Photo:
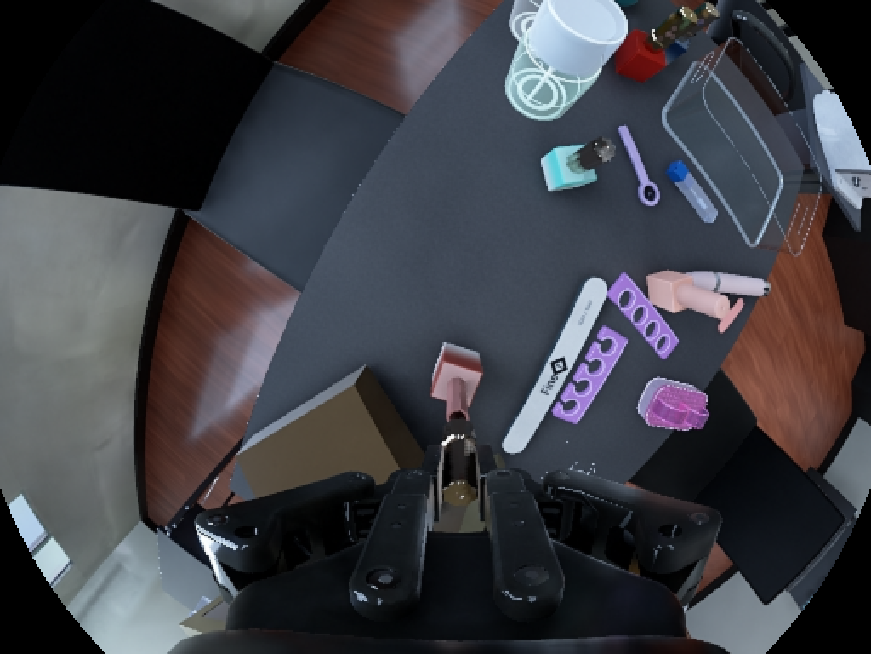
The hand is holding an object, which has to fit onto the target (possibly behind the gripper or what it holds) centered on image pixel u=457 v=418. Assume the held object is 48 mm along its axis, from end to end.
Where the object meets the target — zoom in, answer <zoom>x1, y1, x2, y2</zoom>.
<zoom>390, 390, 570, 570</zoom>
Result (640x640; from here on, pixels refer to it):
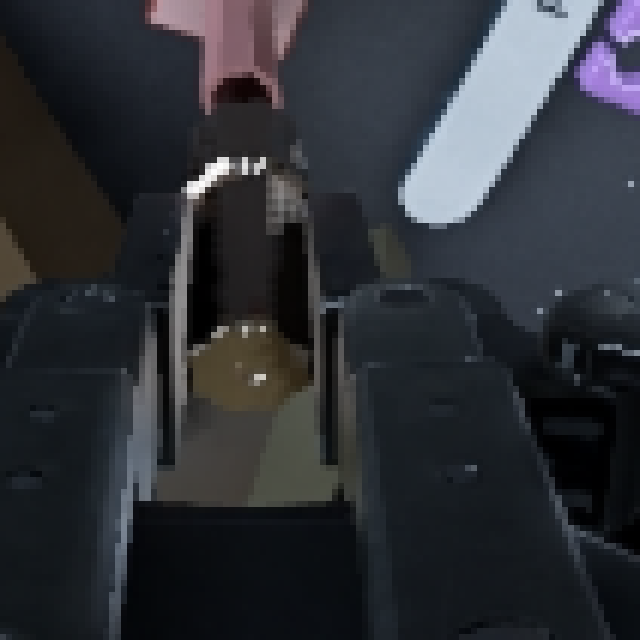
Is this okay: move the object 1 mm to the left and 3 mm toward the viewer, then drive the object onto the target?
No. That move goes the wrong way. Shift the object 1 mm to the left and 3 mm away from the viewer. Then push it straight on.
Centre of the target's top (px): (241, 100)
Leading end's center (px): (245, 143)
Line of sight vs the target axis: 32°
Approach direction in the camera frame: [0.05, -0.27, 0.96]
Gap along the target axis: 17 mm
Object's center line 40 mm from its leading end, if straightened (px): (250, 323)
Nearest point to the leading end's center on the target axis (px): (242, 158)
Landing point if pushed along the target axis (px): (244, 86)
